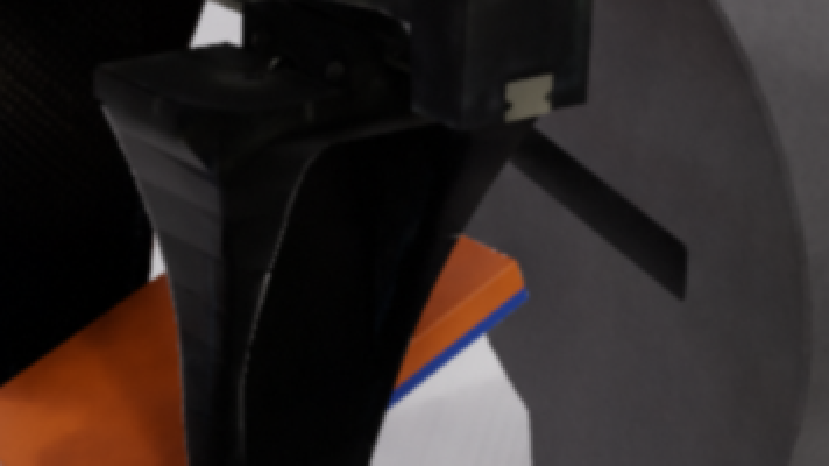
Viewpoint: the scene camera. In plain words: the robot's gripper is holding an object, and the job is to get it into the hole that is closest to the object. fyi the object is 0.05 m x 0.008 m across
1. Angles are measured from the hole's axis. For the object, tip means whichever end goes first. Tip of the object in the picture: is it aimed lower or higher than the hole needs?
higher

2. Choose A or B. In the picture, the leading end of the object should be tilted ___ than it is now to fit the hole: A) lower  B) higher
A

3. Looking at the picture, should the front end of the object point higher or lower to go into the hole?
lower

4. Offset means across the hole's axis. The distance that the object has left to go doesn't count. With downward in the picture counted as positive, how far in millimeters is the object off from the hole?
-4 mm

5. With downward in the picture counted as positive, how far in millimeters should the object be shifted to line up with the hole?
+4 mm

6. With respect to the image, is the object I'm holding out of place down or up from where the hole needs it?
up

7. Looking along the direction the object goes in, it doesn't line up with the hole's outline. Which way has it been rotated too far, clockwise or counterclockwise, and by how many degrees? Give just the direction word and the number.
counterclockwise 5

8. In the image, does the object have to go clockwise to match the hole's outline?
Yes.

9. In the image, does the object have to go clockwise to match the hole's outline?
Yes.

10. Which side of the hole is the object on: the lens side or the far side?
the lens side

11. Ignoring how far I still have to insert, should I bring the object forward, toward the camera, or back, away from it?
I should bring it back.

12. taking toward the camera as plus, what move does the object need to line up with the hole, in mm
-6 mm
